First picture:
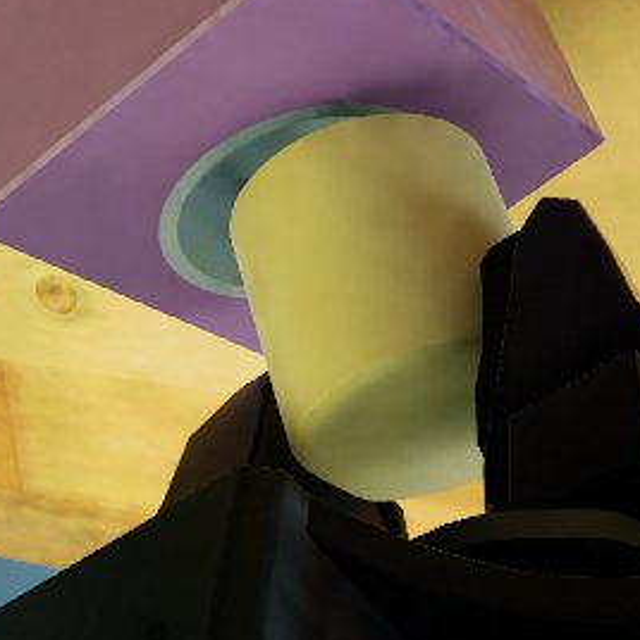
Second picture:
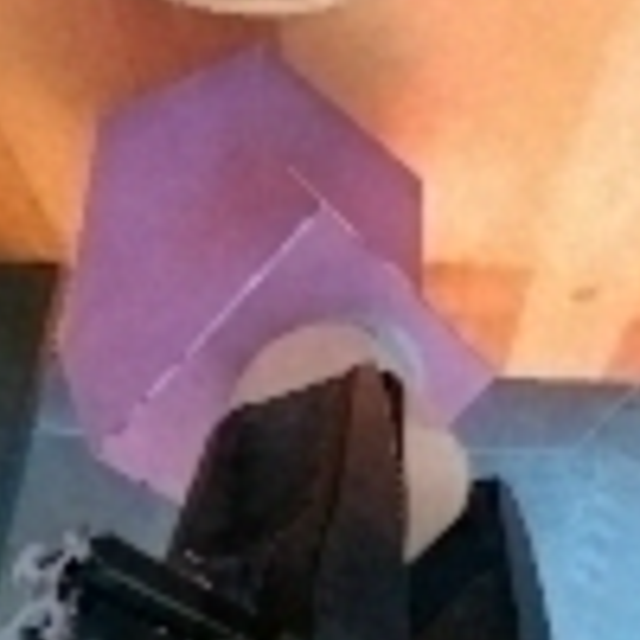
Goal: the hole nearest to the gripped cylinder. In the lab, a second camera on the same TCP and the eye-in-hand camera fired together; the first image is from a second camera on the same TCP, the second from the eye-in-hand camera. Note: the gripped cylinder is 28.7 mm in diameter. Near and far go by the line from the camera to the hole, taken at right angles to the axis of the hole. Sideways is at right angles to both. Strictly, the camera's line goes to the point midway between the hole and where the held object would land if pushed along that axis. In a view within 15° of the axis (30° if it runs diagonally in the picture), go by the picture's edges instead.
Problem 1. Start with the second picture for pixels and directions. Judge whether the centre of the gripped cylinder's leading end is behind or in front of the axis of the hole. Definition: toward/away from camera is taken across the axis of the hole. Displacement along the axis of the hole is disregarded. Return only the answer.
in front
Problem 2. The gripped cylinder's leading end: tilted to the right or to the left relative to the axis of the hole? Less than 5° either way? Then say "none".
none
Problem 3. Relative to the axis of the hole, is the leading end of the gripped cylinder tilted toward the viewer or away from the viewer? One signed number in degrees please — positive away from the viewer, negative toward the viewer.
-0.7
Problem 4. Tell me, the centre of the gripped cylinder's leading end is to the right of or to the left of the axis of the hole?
left
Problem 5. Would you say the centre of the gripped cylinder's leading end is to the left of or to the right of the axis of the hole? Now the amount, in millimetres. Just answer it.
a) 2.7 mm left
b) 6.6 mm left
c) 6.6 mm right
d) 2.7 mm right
a
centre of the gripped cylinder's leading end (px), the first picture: (359, 204)
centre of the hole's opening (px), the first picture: (306, 207)
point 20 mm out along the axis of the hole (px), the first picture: (356, 352)
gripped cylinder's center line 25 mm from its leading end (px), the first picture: (425, 395)
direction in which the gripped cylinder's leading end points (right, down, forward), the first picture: [-0.23, -0.77, 0.60]
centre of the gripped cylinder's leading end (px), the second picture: (316, 401)
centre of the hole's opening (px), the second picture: (336, 401)
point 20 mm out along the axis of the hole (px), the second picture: (382, 464)
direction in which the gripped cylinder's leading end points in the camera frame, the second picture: [-0.41, -0.56, 0.72]
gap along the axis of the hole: 5.0 mm
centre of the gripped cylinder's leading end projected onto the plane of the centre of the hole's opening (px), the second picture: (306, 386)
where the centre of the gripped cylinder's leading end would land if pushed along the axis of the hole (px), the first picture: (346, 169)
